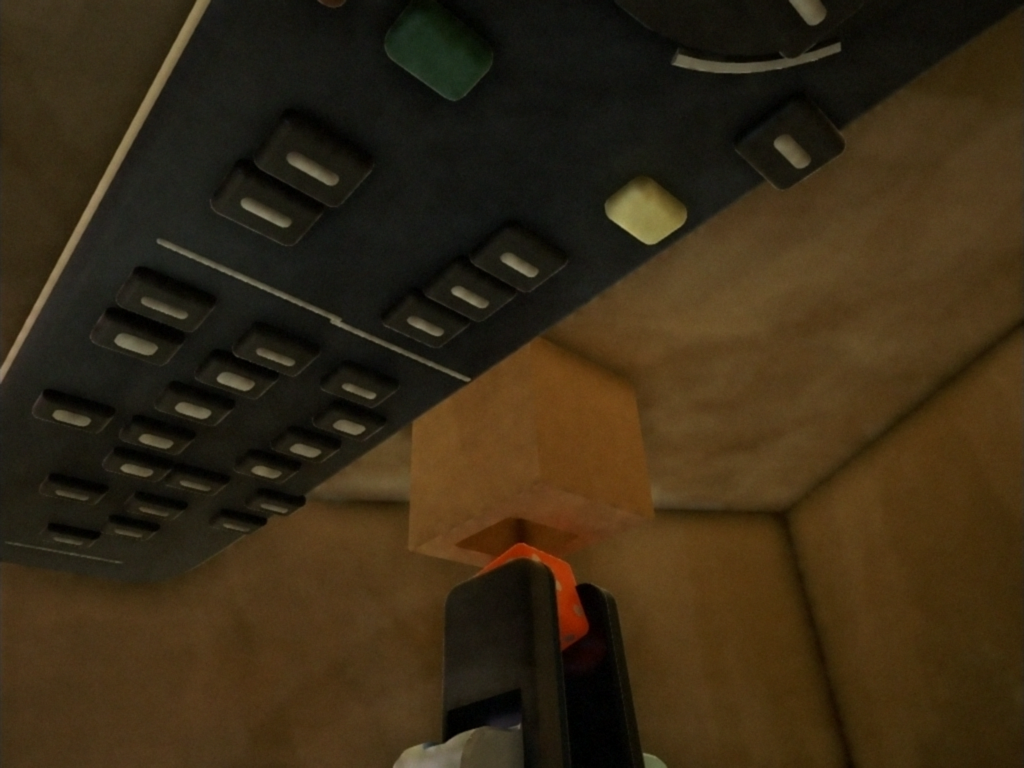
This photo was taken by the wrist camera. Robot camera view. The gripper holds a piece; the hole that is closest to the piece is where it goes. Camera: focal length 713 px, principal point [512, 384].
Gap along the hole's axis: 4 mm
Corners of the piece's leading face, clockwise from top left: [461, 581], [519, 537], [571, 561], [515, 601]
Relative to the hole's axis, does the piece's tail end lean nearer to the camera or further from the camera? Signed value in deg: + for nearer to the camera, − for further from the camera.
14
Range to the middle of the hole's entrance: 13.8 cm
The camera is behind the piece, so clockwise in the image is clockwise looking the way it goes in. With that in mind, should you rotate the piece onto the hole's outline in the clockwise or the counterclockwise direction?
Rotate it in the counterclockwise direction.
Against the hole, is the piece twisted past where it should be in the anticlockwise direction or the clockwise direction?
clockwise
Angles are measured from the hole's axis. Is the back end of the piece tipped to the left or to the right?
right
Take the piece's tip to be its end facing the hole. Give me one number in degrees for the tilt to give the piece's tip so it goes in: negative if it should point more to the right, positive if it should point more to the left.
-11°
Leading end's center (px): [517, 571]
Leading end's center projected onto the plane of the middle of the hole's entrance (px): [516, 550]
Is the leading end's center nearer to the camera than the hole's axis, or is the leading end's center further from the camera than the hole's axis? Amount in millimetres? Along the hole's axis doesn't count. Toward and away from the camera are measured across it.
Further, 5 mm
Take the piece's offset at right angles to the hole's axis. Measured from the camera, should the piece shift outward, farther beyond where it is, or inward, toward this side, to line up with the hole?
Inward
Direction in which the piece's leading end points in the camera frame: [-0.23, -0.66, 0.72]
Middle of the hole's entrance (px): [517, 540]
